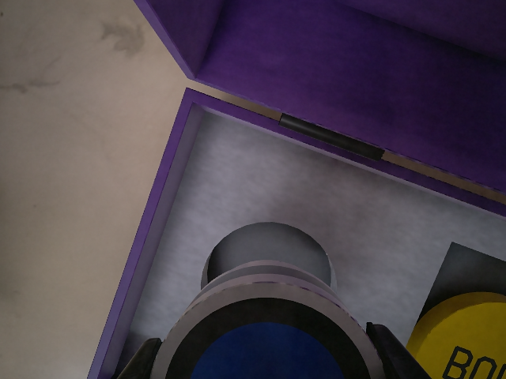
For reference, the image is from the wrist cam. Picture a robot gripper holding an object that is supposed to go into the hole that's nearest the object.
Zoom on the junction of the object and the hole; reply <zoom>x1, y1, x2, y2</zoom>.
<zoom>180, 139, 420, 379</zoom>
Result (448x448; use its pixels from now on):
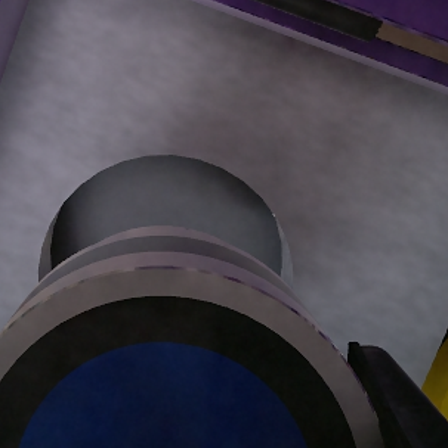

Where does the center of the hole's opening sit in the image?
(164, 280)

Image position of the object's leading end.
(162, 356)

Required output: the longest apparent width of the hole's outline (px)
256

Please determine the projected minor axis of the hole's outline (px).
245

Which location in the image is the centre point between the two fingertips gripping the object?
(161, 395)

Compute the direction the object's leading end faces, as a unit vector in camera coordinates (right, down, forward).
[0.04, 0.03, 1.00]

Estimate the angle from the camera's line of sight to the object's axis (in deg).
19.4

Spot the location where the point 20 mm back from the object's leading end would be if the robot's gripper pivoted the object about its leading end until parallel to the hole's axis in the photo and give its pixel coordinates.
(161, 417)

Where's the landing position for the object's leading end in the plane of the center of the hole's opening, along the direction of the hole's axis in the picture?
(164, 299)

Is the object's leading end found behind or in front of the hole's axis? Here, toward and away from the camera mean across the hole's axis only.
Behind

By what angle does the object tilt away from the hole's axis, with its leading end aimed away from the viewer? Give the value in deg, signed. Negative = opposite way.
7.0

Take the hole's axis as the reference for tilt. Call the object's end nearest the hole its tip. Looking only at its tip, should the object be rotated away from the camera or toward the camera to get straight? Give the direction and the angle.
Toward the camera, 7.0°

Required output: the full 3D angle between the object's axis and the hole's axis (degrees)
7.0
